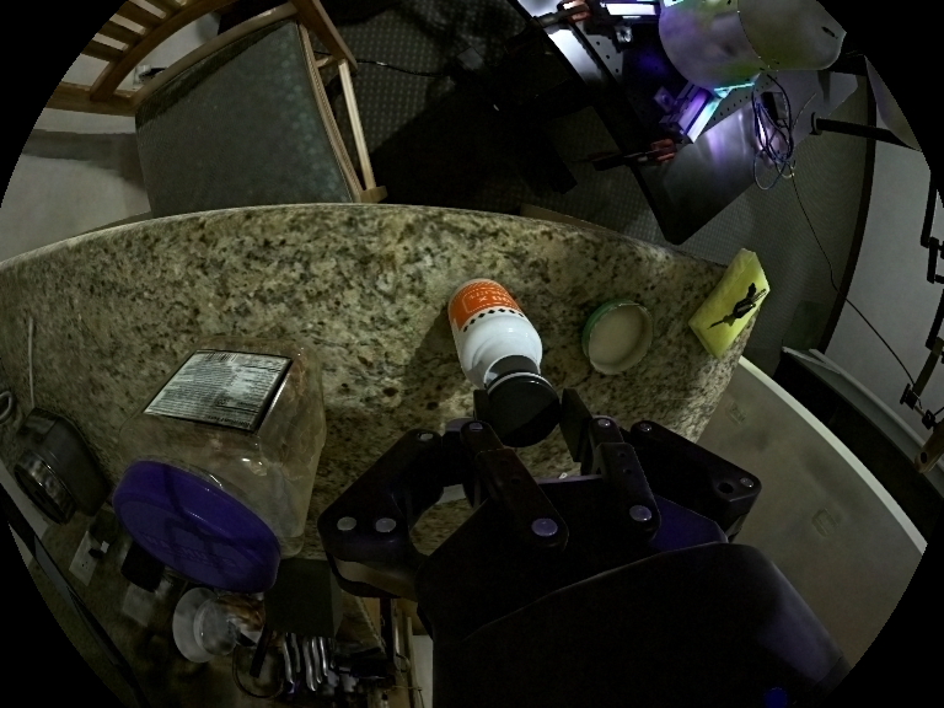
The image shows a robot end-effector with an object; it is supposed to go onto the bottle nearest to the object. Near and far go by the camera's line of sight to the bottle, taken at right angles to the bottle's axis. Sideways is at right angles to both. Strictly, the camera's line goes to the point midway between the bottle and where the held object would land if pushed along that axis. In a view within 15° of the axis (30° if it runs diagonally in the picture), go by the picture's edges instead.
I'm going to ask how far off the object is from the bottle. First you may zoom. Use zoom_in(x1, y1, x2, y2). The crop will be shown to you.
zoom_in(440, 330, 570, 460)
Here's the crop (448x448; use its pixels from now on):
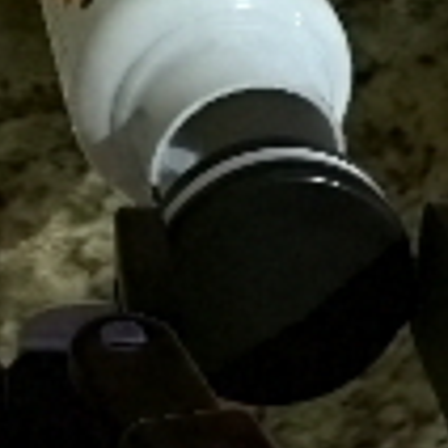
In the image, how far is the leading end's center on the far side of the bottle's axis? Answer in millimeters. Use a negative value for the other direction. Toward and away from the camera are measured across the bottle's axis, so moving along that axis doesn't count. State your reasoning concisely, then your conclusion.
Leading end at [268, 255], bottle at [249, 168]
Gap along the axis ≈ 8.3 mm
Pushed straight on, it lands at [254, 225]
Its miss has a component of 53.7 px farther from the camera
Scale that way ≈ 4.9 px/mm
Offset = 53.7 / 4.9 = 11.0 mm
Final answer: +11.0
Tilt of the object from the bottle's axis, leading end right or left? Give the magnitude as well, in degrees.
0°
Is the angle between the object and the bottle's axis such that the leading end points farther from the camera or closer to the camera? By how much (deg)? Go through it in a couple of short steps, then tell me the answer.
If it were straight, the object would be seen about 41° from end-on
It's seen about 28° from end-on
Its rear end leans 41 - 28 = 13° closer to the camera, so its leading end points farther from the camera
Final answer: Farther, 13°
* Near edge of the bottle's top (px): [214, 90]
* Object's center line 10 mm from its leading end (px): [280, 284]
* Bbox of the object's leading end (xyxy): [140, 135, 391, 365]
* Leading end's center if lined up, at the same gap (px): [263, 198]
